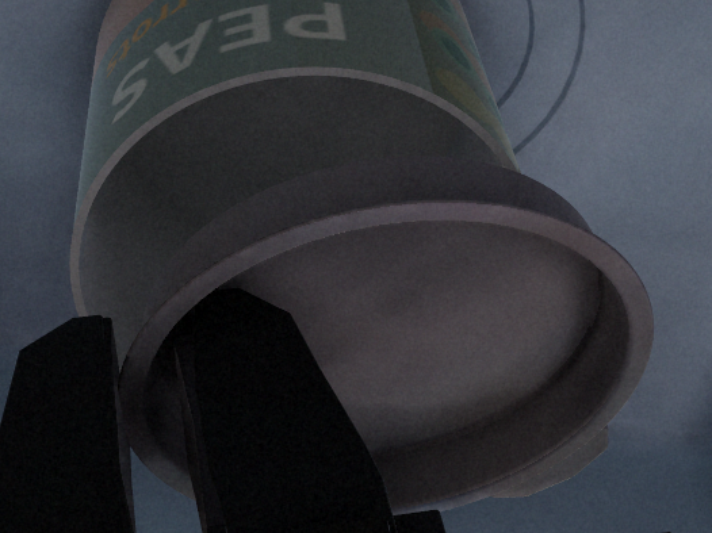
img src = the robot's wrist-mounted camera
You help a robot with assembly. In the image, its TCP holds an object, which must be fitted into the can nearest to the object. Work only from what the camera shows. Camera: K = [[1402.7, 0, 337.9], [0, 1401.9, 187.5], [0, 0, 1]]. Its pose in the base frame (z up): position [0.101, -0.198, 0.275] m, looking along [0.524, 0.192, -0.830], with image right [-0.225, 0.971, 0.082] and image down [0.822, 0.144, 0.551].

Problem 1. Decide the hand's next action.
Tilt the object's tail end 3 degrees left and 14 degrees toward the camera, pivoting on its leading end. Move the object 8 mm left. Then slide it straight in.

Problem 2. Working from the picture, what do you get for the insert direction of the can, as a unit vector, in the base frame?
[0.00, 0.00, -1.00]

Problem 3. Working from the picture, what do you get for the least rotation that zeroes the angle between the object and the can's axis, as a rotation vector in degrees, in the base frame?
[7, -12, 0]

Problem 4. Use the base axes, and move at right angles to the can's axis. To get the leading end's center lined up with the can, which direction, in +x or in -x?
+x
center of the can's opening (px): (305, 272)
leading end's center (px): (375, 319)
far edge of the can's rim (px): (330, 436)
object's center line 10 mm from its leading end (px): (389, 383)
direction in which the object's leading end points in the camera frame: [-0.15, -0.72, 0.67]
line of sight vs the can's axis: 37 degrees
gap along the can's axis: 12 mm
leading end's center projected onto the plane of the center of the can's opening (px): (366, 265)
